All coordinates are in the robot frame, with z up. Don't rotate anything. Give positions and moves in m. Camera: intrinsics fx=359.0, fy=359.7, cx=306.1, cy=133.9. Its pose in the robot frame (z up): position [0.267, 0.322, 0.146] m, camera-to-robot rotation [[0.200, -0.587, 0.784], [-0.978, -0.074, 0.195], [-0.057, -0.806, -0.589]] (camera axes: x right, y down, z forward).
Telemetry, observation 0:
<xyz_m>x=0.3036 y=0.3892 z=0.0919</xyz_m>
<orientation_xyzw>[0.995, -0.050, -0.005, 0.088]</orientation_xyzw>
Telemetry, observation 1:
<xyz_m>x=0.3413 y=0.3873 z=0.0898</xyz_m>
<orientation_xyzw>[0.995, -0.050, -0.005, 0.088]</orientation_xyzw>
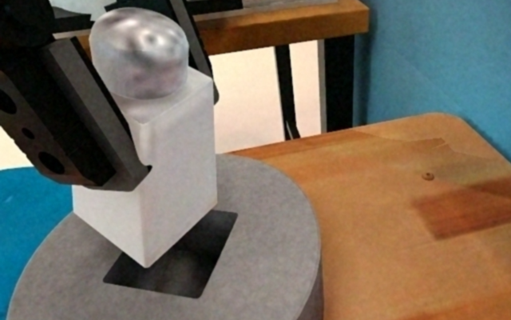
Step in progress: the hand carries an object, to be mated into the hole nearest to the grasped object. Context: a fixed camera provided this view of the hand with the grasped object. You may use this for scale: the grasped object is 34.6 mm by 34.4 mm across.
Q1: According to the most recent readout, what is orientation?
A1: [0.995, -0.050, -0.005, 0.088]
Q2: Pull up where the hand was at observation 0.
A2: x=0.3036 y=0.3892 z=0.0919
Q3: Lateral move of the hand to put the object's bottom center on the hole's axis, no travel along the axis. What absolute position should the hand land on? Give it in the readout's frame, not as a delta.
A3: x=0.3343 y=0.3763 z=0.0898
